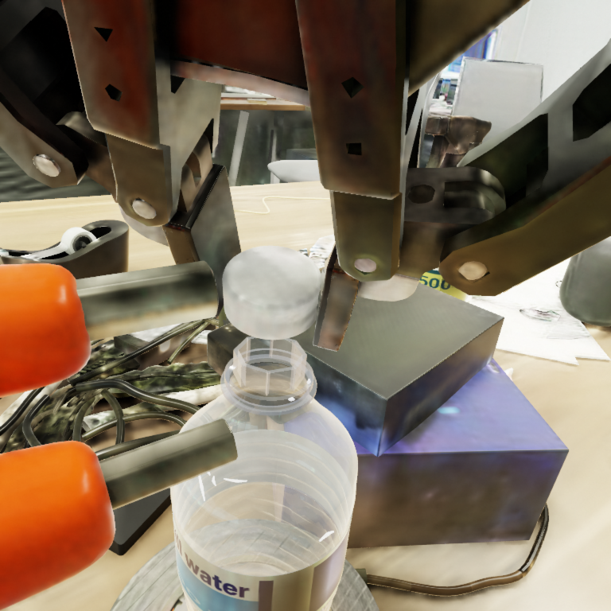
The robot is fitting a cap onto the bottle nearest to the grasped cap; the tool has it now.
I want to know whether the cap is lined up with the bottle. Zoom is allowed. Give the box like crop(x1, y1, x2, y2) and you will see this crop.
crop(180, 240, 350, 410)
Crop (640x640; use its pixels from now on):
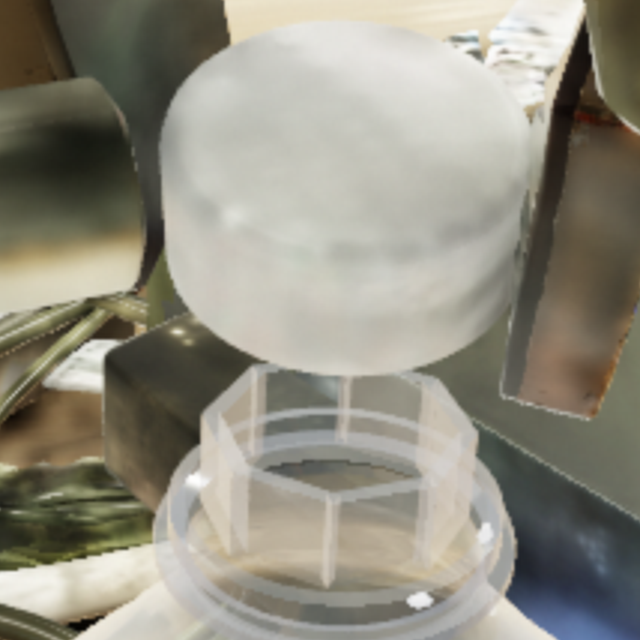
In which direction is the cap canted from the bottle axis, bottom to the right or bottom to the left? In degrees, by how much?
1° left
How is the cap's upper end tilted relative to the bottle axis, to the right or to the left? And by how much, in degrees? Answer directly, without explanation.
1° right
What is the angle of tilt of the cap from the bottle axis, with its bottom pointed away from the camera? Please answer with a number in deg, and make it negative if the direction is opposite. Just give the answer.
16
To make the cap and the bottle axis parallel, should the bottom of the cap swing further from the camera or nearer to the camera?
Nearer
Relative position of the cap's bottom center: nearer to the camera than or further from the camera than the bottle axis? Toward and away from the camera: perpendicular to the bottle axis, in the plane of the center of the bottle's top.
Nearer
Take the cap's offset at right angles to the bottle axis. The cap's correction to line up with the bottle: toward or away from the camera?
Away
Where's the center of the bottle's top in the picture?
[341, 424]
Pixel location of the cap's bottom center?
[346, 241]
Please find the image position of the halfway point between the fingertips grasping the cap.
[355, 241]
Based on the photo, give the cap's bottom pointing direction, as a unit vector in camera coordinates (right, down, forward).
[-0.11, 0.72, 0.68]
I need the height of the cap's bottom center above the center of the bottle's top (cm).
1.77
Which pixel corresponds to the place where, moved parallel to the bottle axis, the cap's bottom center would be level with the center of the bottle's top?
[333, 443]
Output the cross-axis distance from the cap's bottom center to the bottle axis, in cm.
0.29
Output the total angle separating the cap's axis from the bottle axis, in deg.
16
